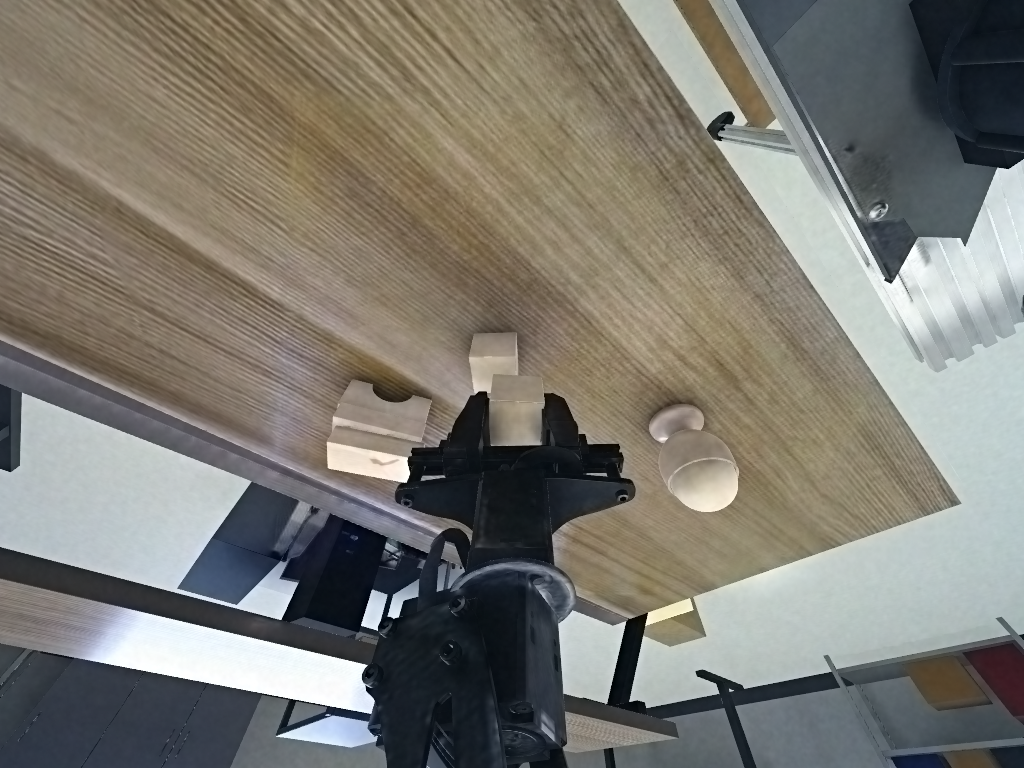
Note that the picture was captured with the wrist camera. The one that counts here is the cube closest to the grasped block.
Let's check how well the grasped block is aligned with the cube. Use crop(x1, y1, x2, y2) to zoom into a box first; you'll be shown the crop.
crop(460, 300, 600, 440)
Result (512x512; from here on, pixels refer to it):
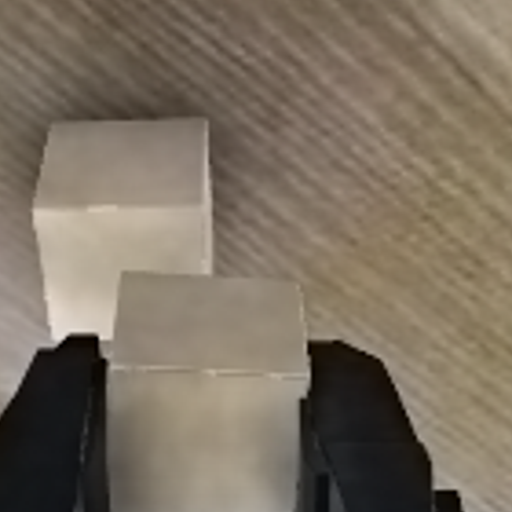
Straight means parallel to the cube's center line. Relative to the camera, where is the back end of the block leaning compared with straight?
Toward the camera
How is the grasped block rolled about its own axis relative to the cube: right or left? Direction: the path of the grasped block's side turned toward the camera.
right
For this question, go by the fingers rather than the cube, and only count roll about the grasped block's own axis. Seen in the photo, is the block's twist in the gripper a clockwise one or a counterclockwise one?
It's a clockwise twist.
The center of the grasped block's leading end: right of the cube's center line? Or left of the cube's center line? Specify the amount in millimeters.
right, 14.5 mm
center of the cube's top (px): [124, 277]
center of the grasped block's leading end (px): [204, 350]
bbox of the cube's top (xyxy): [30, 203, 211, 344]
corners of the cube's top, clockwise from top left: [30, 209], [204, 203], [211, 339], [51, 344]
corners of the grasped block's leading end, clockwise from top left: [120, 267], [299, 277], [283, 427], [115, 418]
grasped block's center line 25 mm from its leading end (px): [203, 435]
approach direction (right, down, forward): [0.02, -0.61, 0.79]
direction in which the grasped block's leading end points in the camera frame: [0.02, -0.48, 0.88]
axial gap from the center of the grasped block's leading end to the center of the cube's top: 19.8 mm
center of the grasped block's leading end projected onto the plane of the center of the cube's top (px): [205, 279]
